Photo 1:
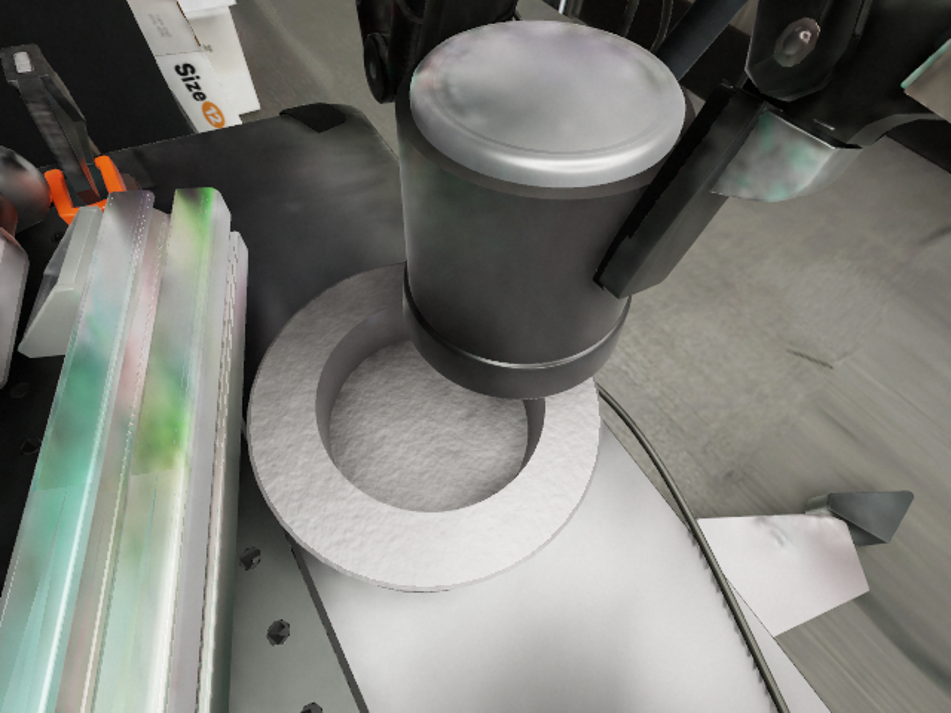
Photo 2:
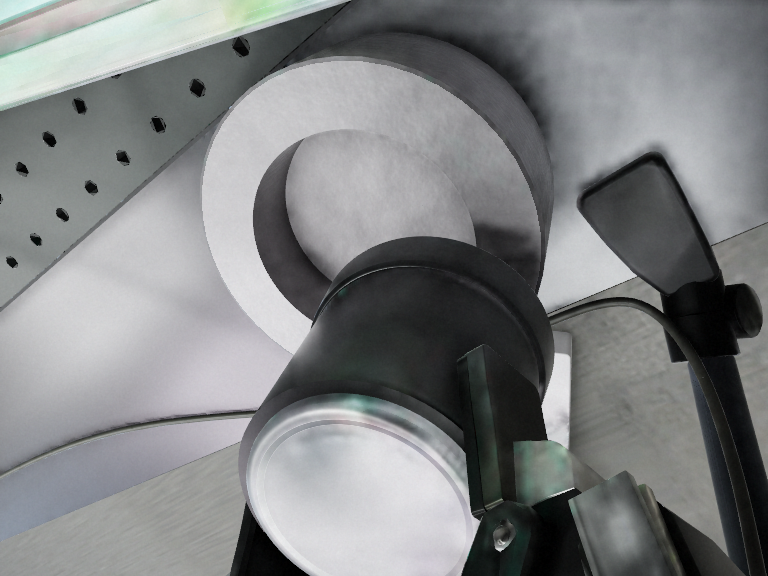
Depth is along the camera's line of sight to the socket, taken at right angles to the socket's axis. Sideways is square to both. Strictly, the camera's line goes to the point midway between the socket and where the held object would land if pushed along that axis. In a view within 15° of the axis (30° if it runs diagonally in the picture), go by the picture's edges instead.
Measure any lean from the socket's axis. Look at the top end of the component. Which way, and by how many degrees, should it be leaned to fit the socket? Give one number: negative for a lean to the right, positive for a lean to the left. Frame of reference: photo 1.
-6°

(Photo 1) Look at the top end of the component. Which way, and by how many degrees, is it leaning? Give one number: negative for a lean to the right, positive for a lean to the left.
+6°

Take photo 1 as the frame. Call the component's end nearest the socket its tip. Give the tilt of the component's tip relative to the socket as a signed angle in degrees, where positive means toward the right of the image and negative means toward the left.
+6°

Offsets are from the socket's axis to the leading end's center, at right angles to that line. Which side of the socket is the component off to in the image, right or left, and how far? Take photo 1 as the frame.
Right, 19.3 mm

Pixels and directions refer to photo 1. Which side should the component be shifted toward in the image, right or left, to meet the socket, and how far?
Left, 19.3 mm

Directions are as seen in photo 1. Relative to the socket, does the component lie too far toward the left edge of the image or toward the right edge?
It lies too far toward the right edge.

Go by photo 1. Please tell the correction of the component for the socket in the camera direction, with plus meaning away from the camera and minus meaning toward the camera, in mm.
-32.1 mm
